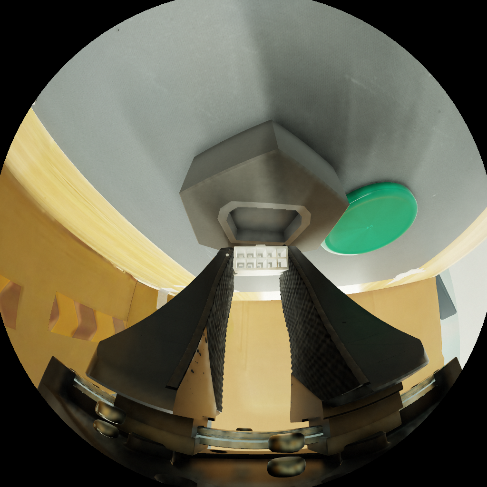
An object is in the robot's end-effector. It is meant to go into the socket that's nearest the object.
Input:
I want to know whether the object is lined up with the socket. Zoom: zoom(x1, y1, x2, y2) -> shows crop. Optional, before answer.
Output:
zoom(200, 150, 340, 290)
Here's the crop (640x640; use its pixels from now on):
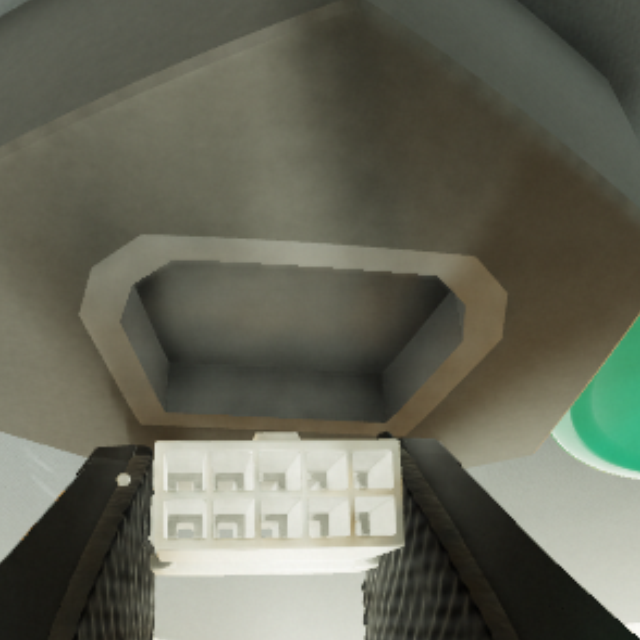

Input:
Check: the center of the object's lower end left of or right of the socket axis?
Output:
Left

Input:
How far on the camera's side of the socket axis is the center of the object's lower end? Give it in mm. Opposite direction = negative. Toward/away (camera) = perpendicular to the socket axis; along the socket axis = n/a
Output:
-6

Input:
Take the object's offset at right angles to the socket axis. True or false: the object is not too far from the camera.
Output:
False

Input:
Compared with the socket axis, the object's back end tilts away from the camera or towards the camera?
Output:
Away

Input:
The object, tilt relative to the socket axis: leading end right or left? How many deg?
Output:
Left, 1 degree

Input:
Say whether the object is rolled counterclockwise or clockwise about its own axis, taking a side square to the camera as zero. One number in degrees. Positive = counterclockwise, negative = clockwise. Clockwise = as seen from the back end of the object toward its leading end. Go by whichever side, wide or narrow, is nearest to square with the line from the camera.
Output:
-6

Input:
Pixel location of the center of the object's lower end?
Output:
(266, 455)

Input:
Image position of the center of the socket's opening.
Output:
(291, 352)

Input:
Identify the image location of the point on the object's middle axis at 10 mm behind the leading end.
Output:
(268, 551)

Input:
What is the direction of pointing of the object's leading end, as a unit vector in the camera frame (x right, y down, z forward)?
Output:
[-0.01, -0.97, 0.24]

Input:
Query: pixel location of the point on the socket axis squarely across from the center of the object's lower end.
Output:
(292, 427)

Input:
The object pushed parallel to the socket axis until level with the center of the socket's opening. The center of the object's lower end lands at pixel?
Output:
(266, 383)
